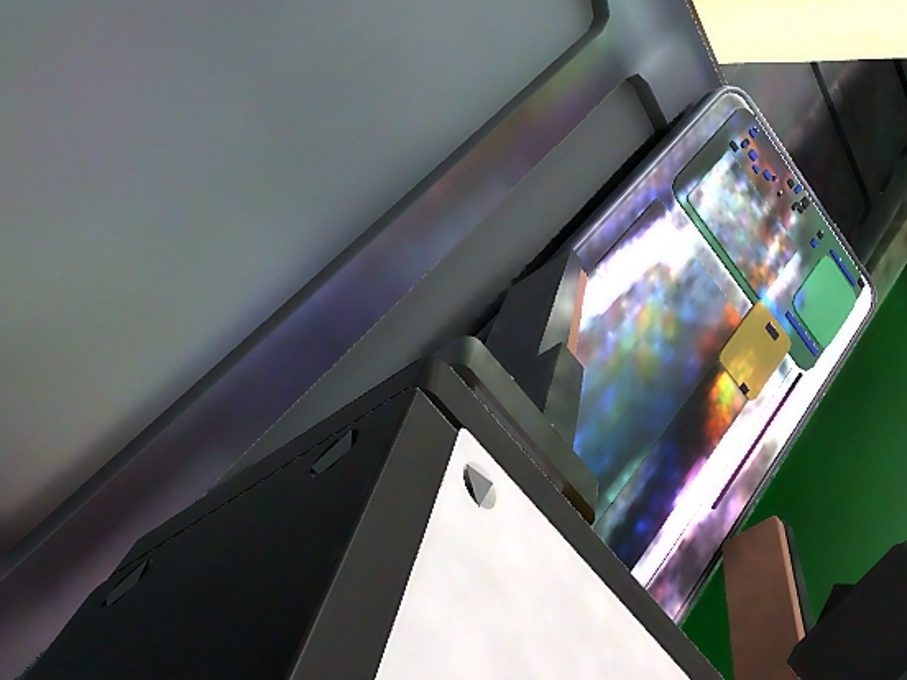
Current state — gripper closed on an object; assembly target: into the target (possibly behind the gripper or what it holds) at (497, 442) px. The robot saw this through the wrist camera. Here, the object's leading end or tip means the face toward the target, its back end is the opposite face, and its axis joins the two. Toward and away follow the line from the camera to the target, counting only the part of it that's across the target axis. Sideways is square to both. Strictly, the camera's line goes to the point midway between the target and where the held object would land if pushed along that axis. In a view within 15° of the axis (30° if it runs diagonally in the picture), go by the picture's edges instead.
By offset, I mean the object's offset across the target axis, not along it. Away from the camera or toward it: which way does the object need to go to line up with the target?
toward
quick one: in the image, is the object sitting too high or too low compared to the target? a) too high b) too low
a
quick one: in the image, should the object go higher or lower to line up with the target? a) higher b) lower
b
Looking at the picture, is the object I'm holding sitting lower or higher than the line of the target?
higher
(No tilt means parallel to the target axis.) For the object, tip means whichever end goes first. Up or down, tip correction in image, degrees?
Up 6°
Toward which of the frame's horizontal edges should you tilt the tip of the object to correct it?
Toward the top edge
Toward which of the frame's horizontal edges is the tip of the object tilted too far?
Toward the bottom edge
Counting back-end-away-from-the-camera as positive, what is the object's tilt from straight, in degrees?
-13 degrees
